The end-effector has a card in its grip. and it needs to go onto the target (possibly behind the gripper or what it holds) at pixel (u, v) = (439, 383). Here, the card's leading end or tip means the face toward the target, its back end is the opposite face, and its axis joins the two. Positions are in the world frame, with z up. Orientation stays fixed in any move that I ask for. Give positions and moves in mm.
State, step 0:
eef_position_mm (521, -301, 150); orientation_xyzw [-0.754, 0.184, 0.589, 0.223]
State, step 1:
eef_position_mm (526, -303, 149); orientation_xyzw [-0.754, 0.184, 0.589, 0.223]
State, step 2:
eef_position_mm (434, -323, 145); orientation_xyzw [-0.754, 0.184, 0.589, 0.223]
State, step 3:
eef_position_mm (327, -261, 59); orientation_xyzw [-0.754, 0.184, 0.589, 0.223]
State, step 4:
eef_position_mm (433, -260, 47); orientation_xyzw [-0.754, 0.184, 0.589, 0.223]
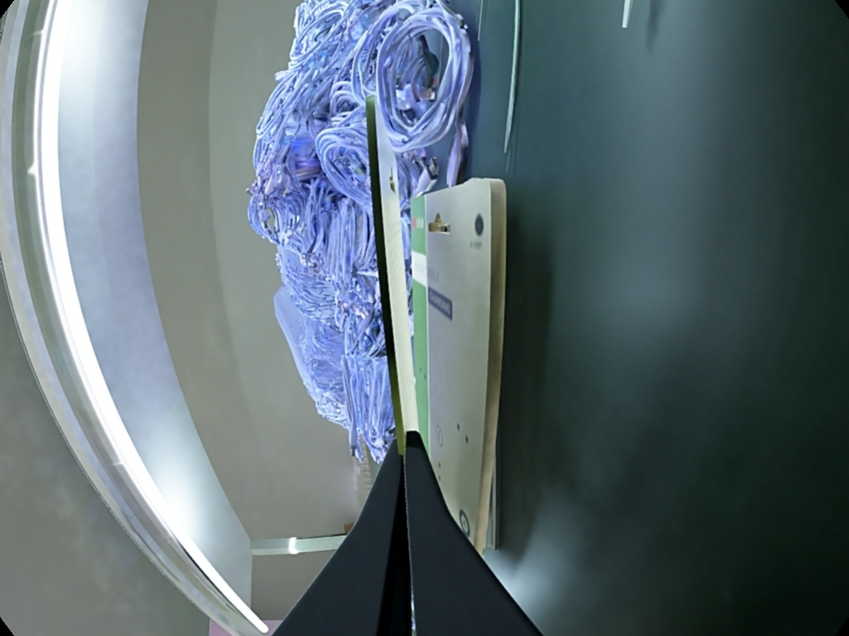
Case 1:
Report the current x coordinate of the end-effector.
433
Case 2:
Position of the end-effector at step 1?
(526, -303, 149)
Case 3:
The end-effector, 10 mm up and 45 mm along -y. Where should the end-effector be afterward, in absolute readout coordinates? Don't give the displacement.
(433, -305, 57)
